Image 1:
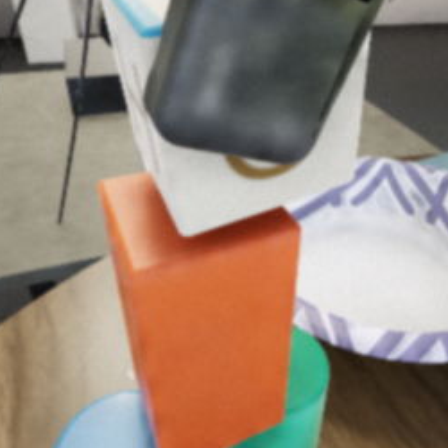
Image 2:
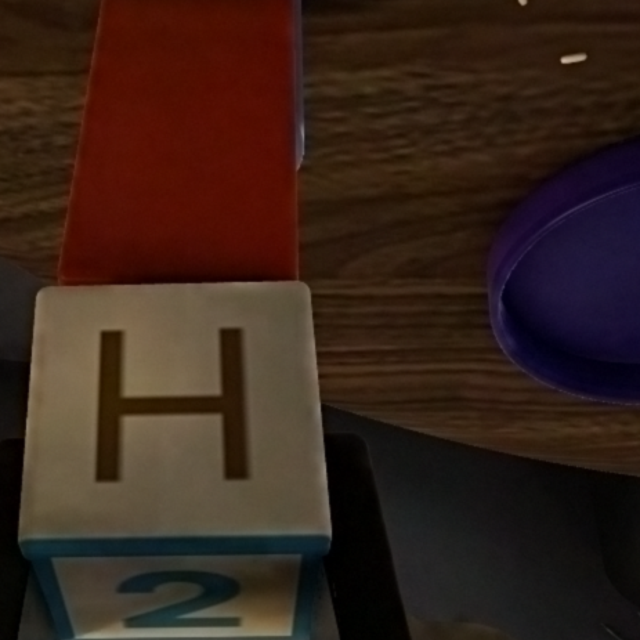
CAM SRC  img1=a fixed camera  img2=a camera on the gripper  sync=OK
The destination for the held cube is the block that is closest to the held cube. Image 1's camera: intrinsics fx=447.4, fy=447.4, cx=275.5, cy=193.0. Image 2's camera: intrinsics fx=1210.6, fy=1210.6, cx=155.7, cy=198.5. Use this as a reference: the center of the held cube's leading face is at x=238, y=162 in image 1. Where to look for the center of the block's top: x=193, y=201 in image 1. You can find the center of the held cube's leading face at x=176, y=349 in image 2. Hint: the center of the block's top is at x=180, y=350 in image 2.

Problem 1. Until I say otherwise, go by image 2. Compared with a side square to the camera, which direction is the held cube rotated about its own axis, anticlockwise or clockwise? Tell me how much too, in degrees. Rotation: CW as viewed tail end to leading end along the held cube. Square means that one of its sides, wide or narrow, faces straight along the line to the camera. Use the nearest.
2° anticlockwise
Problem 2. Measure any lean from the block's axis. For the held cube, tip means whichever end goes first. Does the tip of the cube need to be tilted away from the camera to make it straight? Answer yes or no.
yes
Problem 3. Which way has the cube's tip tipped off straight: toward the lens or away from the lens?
Toward the lens, by 5°.
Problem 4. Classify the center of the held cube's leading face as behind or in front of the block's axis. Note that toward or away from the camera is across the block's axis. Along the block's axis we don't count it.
In front
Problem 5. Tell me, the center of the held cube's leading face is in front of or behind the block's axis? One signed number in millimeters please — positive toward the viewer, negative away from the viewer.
8.7
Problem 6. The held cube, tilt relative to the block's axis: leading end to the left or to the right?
Left
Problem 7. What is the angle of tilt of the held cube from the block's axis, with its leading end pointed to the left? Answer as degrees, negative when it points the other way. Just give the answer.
4
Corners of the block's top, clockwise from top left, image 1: x=94, y=178, x=237, y=151, x=306, y=226, x=127, y=276
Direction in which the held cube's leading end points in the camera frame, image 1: [0.02, 0.78, 0.62]
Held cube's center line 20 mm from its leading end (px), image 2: x=177, y=505
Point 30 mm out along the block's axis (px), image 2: x=166, y=566
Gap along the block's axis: 6.2 mm
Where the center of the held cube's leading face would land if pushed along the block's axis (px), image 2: x=179, y=308
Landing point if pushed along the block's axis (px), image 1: x=238, y=191
